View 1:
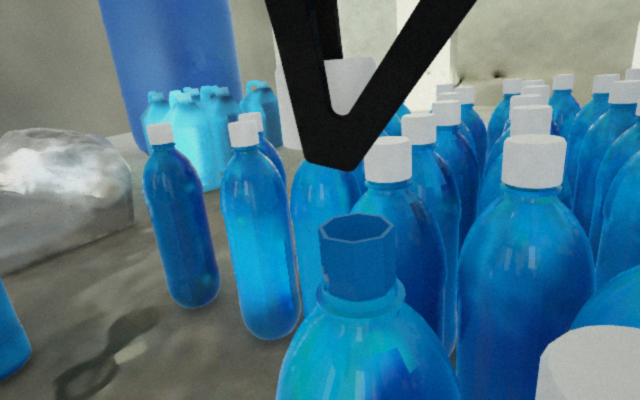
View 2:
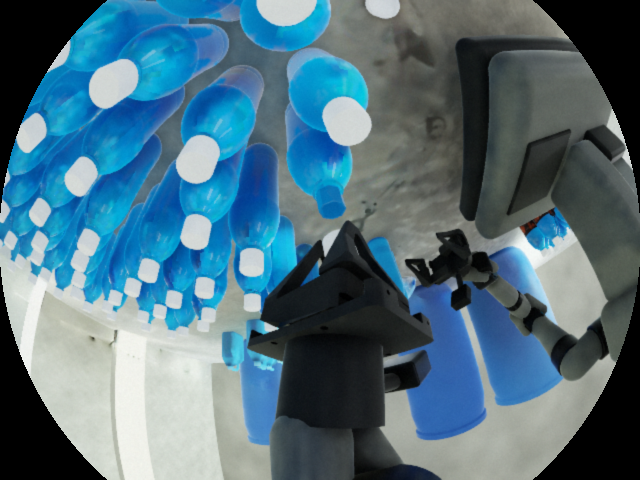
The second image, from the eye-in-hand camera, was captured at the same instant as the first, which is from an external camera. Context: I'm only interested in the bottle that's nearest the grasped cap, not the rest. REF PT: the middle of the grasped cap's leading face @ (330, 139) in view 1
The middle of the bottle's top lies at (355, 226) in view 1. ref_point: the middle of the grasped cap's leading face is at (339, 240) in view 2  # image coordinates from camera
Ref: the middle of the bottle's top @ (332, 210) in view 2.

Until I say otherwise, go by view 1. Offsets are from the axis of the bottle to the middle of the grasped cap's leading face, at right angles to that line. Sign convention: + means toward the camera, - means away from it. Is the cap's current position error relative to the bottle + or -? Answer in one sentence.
The error is -.
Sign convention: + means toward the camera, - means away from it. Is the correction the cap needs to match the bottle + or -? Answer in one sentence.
The correction is +.
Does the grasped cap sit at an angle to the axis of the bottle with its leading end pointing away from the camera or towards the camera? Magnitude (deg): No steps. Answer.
0 degrees
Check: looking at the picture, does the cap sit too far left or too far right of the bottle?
Too far left
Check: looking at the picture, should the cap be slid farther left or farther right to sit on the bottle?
Farther right
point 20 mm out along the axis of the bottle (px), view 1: (351, 168)
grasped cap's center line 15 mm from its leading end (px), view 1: (327, 91)
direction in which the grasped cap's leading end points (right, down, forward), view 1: [0.08, 0.94, 0.33]
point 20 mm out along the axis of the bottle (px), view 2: (336, 226)
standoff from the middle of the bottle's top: 28.6 mm
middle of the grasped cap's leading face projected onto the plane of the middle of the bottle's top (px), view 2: (333, 216)
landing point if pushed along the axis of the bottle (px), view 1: (337, 221)
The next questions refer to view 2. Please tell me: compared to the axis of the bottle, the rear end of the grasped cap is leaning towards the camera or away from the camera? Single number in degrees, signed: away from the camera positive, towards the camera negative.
-1
